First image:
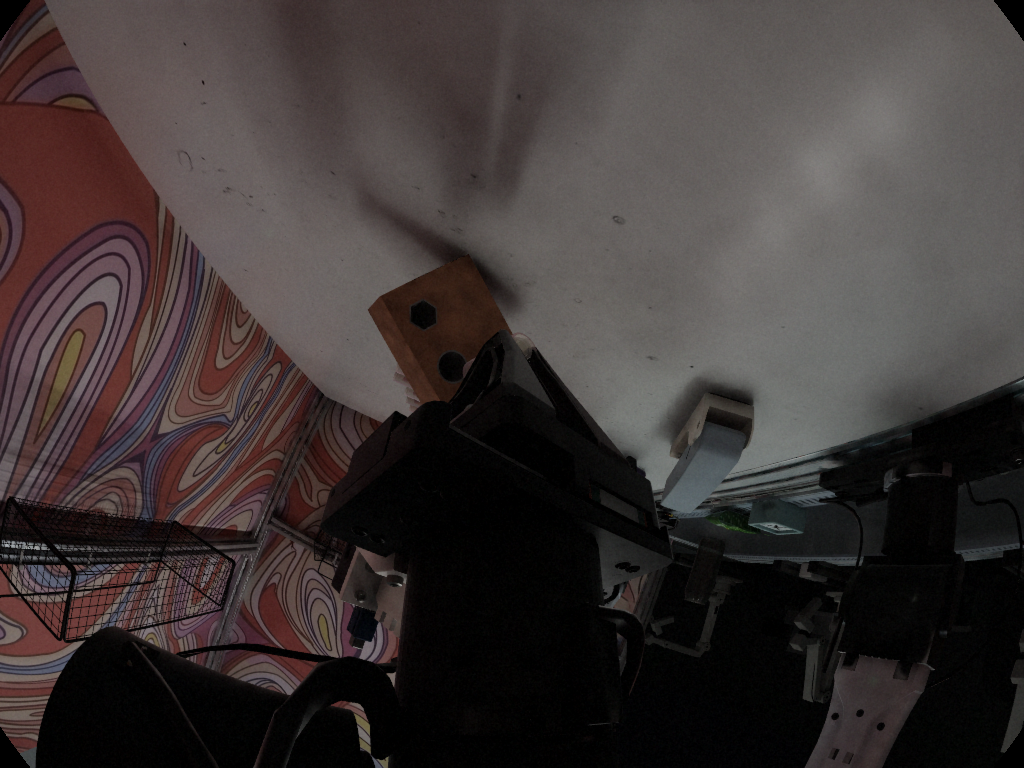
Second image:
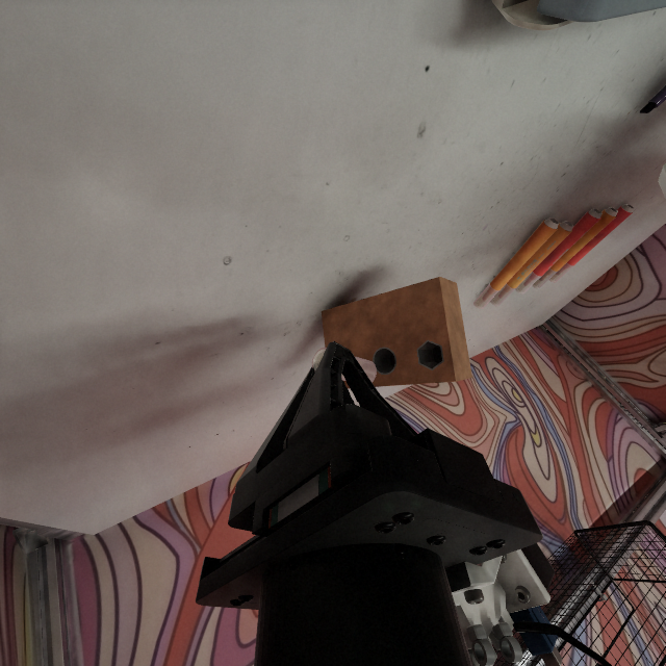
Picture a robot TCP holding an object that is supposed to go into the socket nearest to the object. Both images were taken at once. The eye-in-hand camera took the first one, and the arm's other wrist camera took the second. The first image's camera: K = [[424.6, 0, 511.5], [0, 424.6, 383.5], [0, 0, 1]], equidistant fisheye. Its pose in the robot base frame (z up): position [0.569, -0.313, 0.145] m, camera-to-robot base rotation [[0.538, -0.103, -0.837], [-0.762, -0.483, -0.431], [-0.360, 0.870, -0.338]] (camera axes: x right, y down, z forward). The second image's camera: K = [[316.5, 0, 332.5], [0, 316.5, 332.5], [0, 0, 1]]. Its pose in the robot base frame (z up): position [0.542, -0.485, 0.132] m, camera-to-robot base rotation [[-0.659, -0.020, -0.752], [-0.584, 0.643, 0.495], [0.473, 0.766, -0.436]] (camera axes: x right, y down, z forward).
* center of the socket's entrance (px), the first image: (452, 366)
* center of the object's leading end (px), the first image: (475, 375)
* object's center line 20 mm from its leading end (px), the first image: (500, 361)
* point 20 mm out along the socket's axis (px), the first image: (468, 361)
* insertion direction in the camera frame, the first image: [-0.54, 0.10, 0.84]
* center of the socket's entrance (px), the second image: (384, 360)
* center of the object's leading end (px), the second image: (366, 372)
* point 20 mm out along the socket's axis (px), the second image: (367, 362)
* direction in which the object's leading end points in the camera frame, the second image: [0.74, 0.25, 0.63]
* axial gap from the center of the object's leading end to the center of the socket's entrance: 31.0 mm
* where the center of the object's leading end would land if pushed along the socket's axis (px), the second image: (393, 369)
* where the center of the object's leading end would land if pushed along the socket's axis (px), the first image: (449, 382)
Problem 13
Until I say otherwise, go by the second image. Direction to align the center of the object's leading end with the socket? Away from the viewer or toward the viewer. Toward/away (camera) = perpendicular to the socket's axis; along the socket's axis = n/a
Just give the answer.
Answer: away
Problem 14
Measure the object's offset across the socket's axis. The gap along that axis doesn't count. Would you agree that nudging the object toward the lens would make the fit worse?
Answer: Yes
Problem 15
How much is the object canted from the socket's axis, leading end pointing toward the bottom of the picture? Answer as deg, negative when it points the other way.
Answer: 15
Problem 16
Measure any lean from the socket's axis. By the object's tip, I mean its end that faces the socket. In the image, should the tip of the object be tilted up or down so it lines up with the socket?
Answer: up
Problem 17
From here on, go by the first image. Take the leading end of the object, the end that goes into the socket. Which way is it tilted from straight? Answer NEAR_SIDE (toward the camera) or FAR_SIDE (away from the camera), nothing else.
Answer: NEAR_SIDE
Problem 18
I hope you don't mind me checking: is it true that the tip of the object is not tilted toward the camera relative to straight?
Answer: No
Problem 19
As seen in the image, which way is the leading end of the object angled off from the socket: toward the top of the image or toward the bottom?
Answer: bottom
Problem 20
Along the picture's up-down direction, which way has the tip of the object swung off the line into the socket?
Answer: Downward
